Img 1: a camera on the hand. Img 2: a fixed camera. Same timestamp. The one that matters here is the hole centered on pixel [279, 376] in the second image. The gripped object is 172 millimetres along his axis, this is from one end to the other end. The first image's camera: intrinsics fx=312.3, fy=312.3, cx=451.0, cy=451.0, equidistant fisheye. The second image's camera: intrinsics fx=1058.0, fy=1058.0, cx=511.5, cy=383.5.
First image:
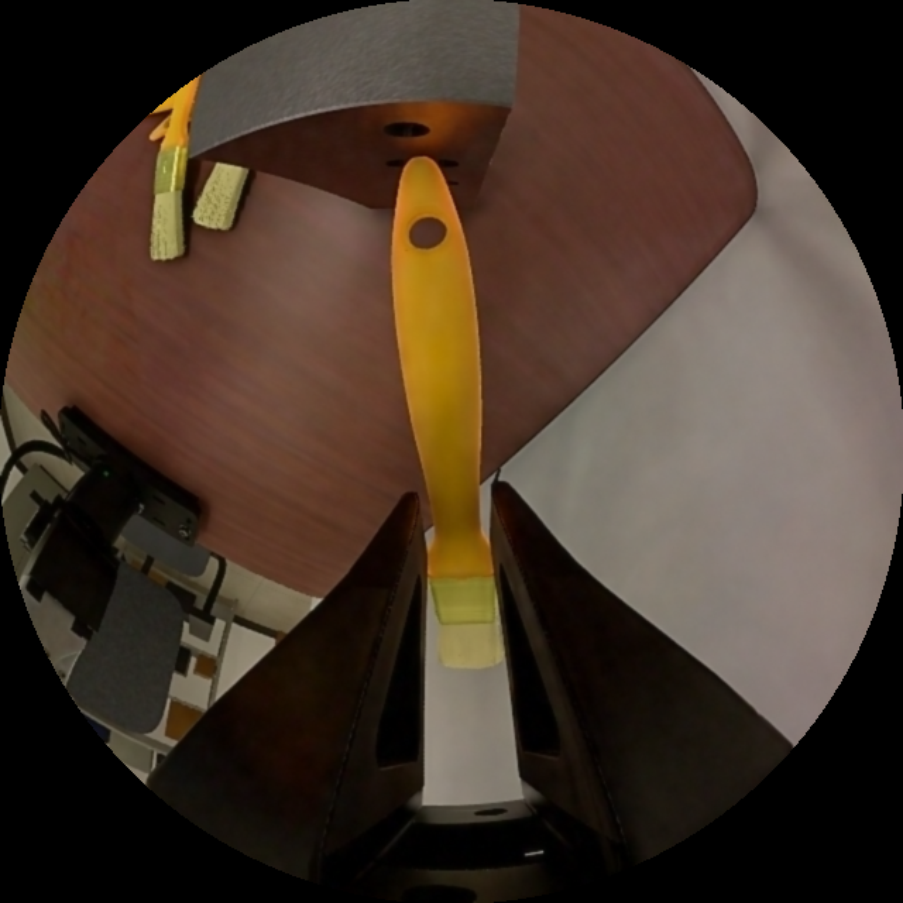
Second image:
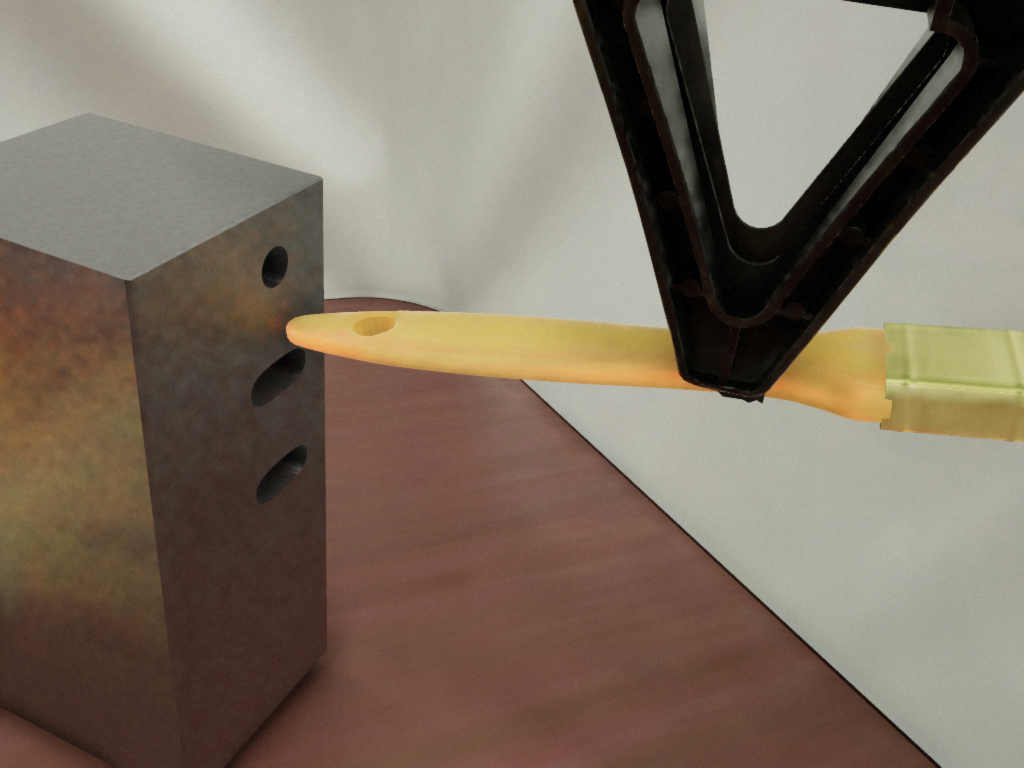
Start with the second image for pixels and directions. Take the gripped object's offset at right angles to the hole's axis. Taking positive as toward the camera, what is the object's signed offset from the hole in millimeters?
+6 mm
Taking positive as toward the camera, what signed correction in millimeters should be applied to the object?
-6 mm
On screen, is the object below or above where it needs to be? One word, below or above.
above
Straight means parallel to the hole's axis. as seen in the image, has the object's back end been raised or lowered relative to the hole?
it's been raised.
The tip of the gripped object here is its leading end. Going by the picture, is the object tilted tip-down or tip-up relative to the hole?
tip-down
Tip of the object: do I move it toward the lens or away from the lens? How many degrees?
Away from the lens, 2°
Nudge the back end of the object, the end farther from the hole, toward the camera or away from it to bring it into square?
Toward the camera
